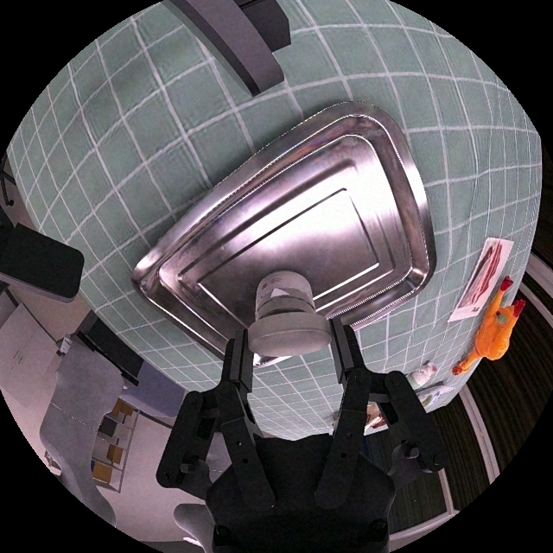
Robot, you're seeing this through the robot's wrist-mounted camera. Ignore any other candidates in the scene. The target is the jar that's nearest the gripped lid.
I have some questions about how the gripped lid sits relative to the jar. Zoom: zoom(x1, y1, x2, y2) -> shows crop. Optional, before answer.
zoom(220, 240, 360, 380)
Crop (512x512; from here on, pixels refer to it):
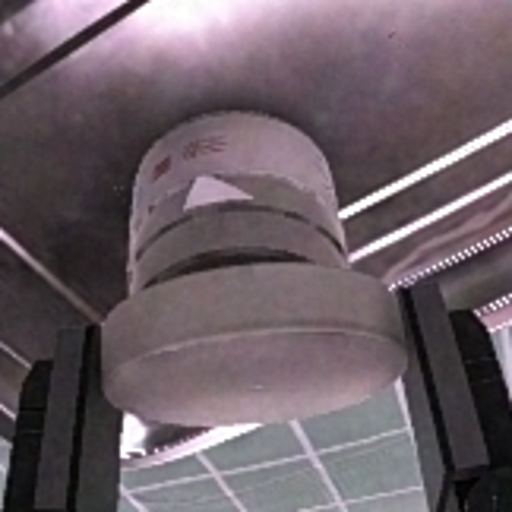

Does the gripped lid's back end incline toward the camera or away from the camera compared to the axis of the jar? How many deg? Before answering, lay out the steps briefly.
If it were straight, the gripped lid would be seen about 50° from end-on
It's seen about 69° from end-on
Its back end leans 69 - 50 = 19° away from the camera, so its leading end points toward the camera
=> away, 19°

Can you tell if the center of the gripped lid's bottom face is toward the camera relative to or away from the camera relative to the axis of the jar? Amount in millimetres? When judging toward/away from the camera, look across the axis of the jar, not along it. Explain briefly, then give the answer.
Leading end at (251, 328), jar at (241, 328)
Gap along the axis ≈ 11.0 mm
Pushed straight on, it lands at (248, 284)
Its miss has a component of 43.8 px toward the camera
Scale that way ≈ 3.39 px/mm
Offset = 43.8 / 3.39 = 12.9 mm
=> toward, 12.9 mm

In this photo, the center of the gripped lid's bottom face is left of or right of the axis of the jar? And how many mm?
right, 1.8 mm
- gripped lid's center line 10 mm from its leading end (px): (256, 381)
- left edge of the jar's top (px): (128, 335)
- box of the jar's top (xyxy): [127, 246, 354, 394]
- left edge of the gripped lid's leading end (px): (104, 339)
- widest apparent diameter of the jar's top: 226 px
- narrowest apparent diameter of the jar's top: 146 px
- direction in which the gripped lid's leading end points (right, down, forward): [-0.06, -0.80, 0.59]
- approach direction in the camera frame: [-0.01, -0.57, 0.82]
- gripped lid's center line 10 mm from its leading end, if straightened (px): (254, 372)
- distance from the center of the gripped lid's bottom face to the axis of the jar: 13.0 mm
